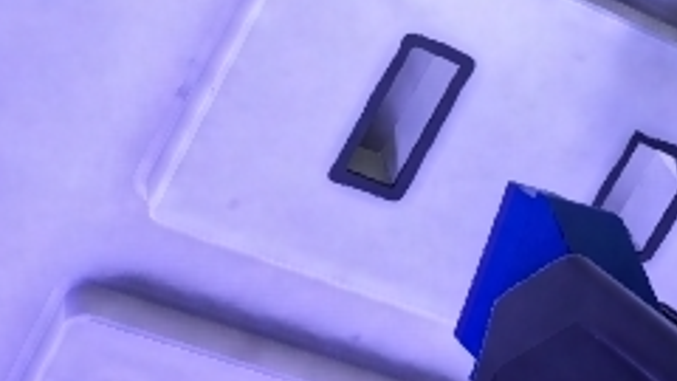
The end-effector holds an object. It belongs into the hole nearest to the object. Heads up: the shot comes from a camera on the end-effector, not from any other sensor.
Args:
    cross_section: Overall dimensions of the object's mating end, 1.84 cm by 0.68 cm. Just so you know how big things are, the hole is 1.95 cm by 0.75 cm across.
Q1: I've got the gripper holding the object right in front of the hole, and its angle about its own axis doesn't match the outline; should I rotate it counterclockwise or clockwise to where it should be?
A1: Rotate it 5° clockwise.

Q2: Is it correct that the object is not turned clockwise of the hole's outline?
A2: Yes

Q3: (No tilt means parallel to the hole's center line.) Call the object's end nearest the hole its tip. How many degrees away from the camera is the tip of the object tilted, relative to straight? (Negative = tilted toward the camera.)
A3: 6°

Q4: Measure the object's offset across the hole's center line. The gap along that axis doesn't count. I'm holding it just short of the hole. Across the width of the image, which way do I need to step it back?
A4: To the left.

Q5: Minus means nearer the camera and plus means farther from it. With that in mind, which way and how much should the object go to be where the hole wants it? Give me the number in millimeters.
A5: -3.8 mm

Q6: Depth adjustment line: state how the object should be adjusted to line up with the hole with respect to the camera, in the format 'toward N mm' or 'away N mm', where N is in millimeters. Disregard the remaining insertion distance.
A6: toward 3.8 mm

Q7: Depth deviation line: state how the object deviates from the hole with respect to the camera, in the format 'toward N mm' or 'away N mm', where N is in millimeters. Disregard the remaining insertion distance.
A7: away 3.8 mm

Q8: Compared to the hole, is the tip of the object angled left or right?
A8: Left.
